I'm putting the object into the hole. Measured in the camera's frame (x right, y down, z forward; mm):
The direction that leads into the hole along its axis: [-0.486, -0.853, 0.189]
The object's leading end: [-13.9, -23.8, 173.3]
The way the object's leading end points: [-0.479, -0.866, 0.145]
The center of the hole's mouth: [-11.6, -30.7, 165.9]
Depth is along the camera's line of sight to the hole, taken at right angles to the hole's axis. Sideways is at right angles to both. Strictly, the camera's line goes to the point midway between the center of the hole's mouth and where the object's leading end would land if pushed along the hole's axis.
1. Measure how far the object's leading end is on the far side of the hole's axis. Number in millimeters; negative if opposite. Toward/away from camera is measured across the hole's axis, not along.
8.1

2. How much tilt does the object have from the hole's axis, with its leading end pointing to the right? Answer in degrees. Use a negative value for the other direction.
0.7

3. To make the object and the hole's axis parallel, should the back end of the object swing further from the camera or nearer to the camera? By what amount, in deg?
Nearer, 2.5°

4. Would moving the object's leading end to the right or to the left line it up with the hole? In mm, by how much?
Right, 5.5 mm
